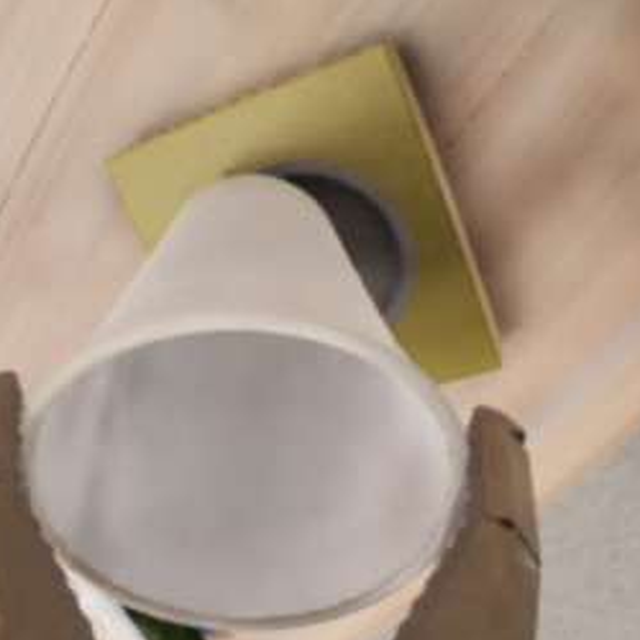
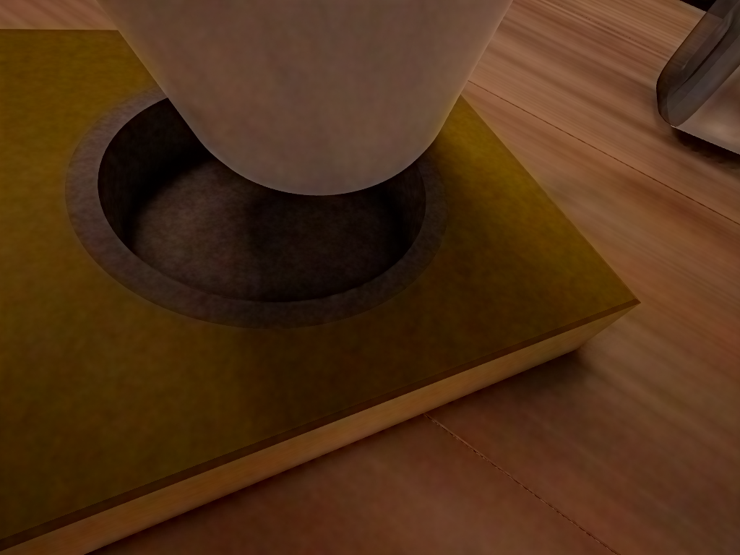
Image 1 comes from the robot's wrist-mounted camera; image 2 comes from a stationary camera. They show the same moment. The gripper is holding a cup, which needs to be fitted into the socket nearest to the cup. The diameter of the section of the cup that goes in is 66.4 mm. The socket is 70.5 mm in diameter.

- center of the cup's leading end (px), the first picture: [252, 249]
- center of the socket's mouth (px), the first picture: [310, 263]
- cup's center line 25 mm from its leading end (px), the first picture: [251, 283]
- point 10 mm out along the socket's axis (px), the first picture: [304, 272]
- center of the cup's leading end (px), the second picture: [319, 86]
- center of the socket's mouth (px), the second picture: [277, 170]
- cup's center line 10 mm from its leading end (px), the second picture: [317, 50]
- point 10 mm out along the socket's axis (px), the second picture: [278, 132]
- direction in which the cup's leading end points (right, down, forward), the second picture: [-0.07, 0.35, 0.94]
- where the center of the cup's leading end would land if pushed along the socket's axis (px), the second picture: [315, 123]
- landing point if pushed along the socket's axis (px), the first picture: [260, 240]
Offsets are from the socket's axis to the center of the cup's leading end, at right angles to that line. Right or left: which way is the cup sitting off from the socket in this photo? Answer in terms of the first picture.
left
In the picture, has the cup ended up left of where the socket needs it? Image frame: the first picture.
Yes
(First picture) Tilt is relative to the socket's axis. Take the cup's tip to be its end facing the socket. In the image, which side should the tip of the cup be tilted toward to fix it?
Right
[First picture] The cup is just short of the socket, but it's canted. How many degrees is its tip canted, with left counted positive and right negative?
+15°
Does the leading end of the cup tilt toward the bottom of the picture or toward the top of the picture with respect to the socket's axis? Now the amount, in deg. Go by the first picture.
7 degrees up
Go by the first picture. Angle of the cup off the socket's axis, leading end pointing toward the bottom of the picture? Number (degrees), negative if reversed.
-7
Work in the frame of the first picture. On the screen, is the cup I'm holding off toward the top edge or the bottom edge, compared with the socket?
top
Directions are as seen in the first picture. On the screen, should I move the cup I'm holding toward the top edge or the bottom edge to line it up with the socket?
bottom
